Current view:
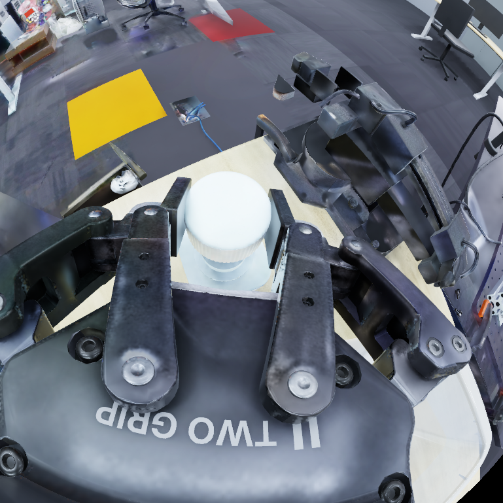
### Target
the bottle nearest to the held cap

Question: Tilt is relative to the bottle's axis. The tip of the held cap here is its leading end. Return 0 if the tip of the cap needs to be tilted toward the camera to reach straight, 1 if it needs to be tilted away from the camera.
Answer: 1
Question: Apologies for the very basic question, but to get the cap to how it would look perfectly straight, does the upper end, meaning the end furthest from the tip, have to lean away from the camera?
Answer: No
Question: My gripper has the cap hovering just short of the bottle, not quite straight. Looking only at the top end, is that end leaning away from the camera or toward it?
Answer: Away from the camera.
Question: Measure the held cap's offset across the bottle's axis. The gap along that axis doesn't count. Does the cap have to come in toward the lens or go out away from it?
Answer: in
